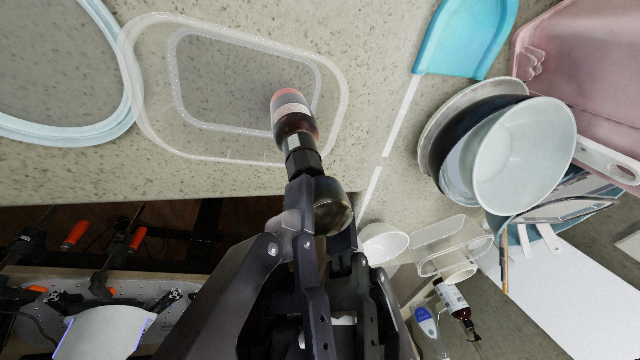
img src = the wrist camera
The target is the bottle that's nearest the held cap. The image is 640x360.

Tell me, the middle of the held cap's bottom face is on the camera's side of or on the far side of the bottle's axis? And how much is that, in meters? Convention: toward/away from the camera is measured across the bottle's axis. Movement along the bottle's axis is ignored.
Far side, 0.004 m
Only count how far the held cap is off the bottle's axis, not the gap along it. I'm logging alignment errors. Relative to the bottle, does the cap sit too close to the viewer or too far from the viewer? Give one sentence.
It sits too far from the viewer.
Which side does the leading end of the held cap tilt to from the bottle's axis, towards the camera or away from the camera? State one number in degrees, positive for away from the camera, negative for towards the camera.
2.3
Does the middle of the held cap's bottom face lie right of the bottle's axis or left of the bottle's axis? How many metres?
Right, 0.005 m
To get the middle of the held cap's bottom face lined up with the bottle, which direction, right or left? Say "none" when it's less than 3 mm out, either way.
Left
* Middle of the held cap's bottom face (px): [318, 194]
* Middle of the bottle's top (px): [308, 180]
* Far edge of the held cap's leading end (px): [323, 210]
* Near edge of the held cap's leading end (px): [314, 176]
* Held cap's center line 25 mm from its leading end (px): [329, 221]
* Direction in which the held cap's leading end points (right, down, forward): [-0.26, -0.59, 0.76]
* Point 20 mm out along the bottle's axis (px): [313, 200]
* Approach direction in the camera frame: [-0.21, -0.64, 0.74]
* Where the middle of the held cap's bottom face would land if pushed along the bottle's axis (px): [315, 183]
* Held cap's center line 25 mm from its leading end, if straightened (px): [327, 222]
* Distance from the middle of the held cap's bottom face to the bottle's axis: 0.006 m
